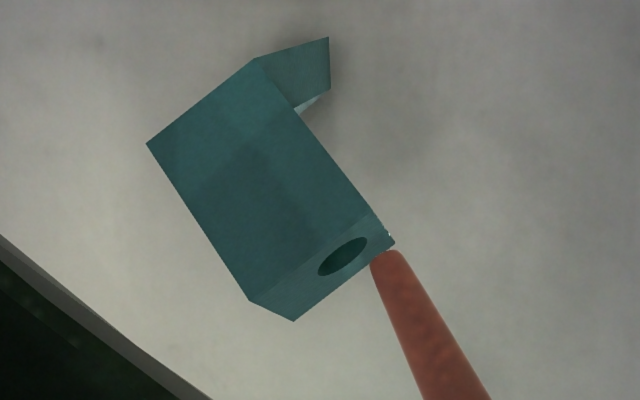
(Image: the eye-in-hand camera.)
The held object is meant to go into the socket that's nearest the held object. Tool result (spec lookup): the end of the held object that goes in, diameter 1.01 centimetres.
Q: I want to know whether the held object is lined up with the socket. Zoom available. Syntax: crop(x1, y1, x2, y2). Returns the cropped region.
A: crop(200, 40, 560, 400)
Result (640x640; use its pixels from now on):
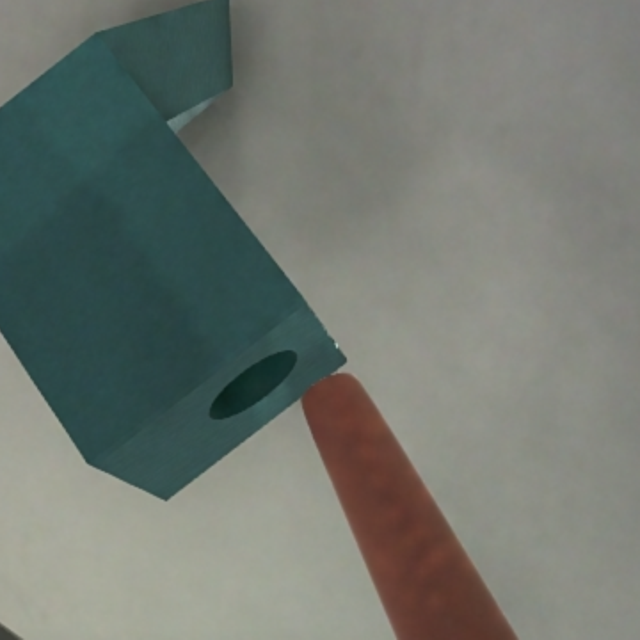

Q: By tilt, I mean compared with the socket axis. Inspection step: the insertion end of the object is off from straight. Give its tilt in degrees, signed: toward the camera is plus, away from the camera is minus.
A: -8.9°

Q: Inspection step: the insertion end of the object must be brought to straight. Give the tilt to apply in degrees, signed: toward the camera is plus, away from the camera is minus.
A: 8.9°

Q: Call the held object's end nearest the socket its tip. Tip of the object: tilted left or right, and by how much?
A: Right by 10.0°

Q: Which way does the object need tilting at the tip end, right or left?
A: Left

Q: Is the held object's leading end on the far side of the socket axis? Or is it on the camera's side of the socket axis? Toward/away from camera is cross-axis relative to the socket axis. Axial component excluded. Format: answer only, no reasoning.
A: camera's side
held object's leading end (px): (324, 382)
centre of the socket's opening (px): (253, 385)
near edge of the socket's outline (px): (242, 372)
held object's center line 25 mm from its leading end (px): (438, 608)
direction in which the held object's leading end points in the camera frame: [-0.37, -0.78, 0.51]
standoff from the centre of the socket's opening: 6.8 mm
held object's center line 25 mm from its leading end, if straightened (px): (483, 589)
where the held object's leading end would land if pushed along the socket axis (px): (285, 330)
